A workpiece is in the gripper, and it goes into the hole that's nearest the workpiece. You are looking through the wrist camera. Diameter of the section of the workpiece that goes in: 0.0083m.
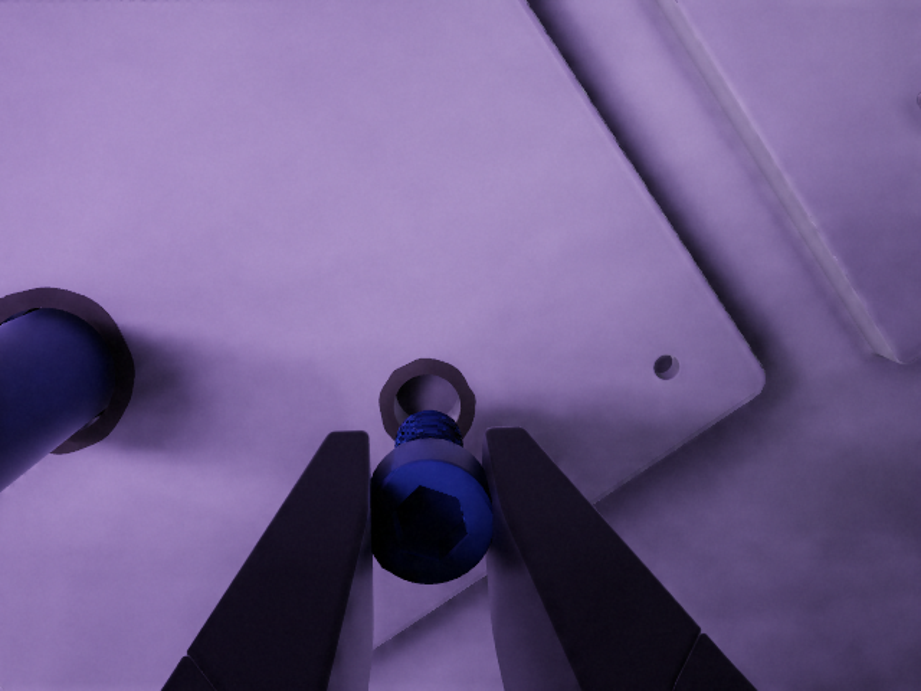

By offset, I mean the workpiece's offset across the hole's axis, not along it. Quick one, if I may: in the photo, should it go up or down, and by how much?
Up, 2 mm
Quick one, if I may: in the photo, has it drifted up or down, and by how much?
Down, 2 mm
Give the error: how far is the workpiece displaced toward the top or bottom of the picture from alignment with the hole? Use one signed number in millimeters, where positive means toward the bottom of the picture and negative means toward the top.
+2 mm
